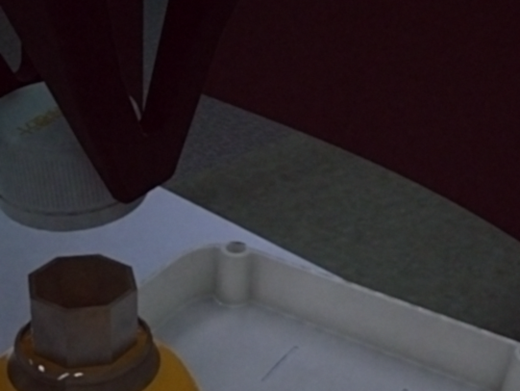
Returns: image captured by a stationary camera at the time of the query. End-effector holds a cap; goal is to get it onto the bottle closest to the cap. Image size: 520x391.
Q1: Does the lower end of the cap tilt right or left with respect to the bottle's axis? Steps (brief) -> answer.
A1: Lower end at (75, 190)
10 mm back along its center line: (68, 149)
If it were straight, that would be at (73, 147)
The difference has a component of 4.8 px left
At about 5.05 px/mm, that's 4.8 / 5.05 = 1.0 mm
Its upper end leans asin(1.0 / 10) = 6° that way, so its lower end points right
Answer: right
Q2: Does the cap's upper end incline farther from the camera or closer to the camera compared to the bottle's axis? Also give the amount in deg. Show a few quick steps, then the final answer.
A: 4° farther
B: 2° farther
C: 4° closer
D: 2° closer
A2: If it were straight, the cap would be seen about 62° from end-on
It's seen about 58° from end-on
Its upper end leans 62 - 58 = 4° closer to the camera, so its lower end points farther from the camera
Answer: C
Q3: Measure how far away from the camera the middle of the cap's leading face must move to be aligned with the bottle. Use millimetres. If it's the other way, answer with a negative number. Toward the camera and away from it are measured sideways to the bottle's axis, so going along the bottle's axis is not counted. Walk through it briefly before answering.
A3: Lower end at (75, 190), bottle at (82, 281)
Gap along the axis ≈ 28.1 mm
Pushed straight on, it lands at (79, 299)
Its miss has a component of 17.6 px closer to the camera
Scale that way ≈ 2.4 px/mm
Offset = 17.6 / 2.4 = 7.3 mm
Answer: 7.3
